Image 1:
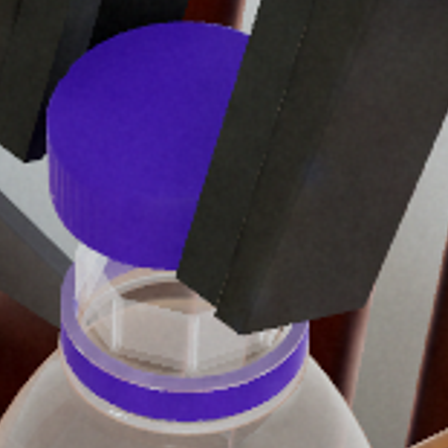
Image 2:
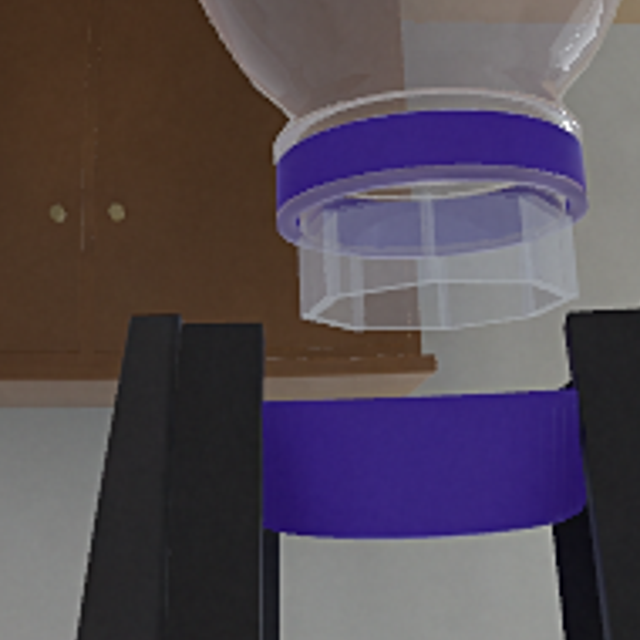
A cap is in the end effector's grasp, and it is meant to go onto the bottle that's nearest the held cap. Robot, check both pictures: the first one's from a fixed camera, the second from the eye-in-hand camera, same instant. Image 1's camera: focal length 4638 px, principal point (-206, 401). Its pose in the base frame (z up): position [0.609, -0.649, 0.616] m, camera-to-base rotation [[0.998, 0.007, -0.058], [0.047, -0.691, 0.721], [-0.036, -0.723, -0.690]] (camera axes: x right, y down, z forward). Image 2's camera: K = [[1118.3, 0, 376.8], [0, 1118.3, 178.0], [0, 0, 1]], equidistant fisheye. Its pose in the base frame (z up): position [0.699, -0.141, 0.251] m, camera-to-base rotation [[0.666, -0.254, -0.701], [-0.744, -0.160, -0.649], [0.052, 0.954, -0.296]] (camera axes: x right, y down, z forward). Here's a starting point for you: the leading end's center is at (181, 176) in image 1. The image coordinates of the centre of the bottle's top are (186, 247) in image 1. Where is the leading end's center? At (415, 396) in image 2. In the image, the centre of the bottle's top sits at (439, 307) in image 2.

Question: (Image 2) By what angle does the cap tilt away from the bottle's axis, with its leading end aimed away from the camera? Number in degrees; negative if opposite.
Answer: -6
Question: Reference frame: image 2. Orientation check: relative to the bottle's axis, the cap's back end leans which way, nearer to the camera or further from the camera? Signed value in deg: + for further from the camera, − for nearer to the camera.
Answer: +6
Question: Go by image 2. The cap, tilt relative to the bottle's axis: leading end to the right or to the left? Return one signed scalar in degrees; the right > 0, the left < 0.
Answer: +1
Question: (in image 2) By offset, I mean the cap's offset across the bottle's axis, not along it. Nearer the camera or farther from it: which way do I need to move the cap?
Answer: Farther from it.
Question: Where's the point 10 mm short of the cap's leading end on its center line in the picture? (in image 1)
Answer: (176, 117)
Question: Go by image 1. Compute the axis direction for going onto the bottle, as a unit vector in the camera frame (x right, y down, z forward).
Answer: [0.04, 0.72, 0.69]
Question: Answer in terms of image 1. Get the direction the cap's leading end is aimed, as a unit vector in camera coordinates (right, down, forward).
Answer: [0.13, 0.68, 0.72]
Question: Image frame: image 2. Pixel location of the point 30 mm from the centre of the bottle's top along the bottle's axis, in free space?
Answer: (457, 614)
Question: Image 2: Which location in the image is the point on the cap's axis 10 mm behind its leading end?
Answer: (419, 500)
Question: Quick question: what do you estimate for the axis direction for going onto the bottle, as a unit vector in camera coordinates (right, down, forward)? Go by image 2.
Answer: [-0.05, -0.95, 0.30]
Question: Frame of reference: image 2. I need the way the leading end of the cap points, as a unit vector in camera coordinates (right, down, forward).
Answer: [-0.03, -0.98, 0.20]
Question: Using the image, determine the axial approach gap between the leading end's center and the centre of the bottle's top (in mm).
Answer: 8.8
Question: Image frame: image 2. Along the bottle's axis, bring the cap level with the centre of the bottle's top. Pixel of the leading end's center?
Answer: (409, 306)
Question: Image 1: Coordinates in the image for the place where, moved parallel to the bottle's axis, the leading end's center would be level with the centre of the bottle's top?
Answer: (180, 230)
